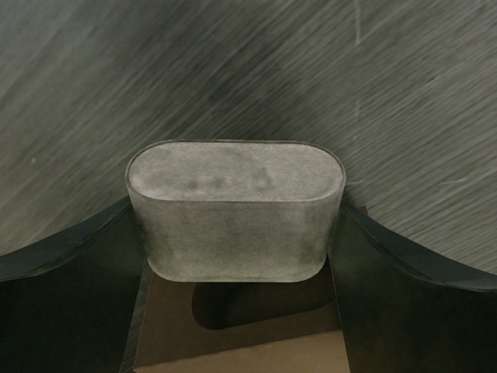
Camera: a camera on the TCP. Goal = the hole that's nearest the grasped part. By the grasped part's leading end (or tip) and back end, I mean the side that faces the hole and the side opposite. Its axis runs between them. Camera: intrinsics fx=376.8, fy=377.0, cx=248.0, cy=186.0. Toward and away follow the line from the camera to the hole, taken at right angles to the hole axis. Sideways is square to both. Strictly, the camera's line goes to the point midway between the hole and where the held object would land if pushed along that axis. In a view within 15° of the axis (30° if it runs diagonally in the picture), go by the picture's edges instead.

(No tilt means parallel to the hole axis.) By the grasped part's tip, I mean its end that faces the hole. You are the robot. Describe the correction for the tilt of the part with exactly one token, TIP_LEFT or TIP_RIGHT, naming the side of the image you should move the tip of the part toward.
TIP_RIGHT
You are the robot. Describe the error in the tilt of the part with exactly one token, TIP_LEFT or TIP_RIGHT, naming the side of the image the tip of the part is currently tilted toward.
TIP_LEFT
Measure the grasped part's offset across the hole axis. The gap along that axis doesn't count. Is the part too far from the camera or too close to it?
Too far from the camera, by 1.2 mm.
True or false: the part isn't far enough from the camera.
False
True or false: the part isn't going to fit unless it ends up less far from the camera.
True
